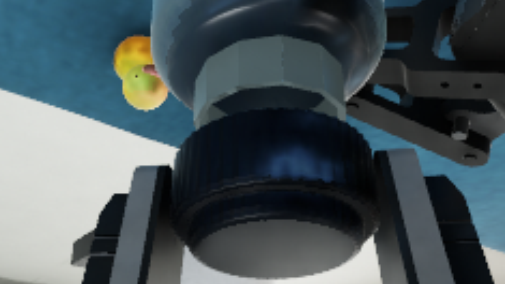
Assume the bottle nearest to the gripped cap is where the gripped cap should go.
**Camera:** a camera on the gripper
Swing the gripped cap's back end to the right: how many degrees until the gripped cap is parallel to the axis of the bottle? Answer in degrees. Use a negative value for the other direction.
0
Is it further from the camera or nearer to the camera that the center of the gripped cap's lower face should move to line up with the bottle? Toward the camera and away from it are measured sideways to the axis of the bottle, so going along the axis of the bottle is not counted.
further
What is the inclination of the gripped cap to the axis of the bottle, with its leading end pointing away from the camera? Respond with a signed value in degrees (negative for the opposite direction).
4
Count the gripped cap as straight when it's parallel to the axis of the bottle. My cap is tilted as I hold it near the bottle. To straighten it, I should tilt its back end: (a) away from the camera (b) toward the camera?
a
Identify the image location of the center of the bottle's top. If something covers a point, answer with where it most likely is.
(269, 126)
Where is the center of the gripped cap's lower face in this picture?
(270, 165)
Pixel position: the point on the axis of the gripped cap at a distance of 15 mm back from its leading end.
(272, 229)
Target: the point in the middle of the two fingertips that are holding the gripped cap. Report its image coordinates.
(272, 204)
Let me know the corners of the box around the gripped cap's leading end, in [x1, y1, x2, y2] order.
[173, 105, 371, 208]
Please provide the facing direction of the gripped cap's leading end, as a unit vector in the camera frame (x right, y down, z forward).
[0.04, -0.87, 0.50]
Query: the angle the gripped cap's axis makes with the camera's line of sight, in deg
59
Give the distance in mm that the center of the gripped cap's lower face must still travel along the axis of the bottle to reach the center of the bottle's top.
13.4 mm
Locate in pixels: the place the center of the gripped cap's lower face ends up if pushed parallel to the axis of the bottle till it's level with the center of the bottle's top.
(268, 112)
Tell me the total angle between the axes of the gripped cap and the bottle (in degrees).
4
